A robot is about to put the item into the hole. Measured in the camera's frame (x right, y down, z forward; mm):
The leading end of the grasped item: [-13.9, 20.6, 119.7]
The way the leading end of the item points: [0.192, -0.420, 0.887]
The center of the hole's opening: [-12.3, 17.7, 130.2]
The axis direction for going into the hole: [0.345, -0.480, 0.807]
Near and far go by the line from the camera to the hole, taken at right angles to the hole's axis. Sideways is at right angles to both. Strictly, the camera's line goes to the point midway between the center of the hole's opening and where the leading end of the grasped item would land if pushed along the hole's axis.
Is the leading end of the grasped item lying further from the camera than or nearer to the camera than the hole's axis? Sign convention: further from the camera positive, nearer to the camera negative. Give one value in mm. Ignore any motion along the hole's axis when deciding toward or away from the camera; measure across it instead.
-3.5
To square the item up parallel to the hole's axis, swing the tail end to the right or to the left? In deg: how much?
Left, 5 degrees
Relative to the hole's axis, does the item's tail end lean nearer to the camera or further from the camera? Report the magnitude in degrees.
Nearer, 9 degrees
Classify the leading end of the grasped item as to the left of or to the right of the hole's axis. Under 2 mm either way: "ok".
ok
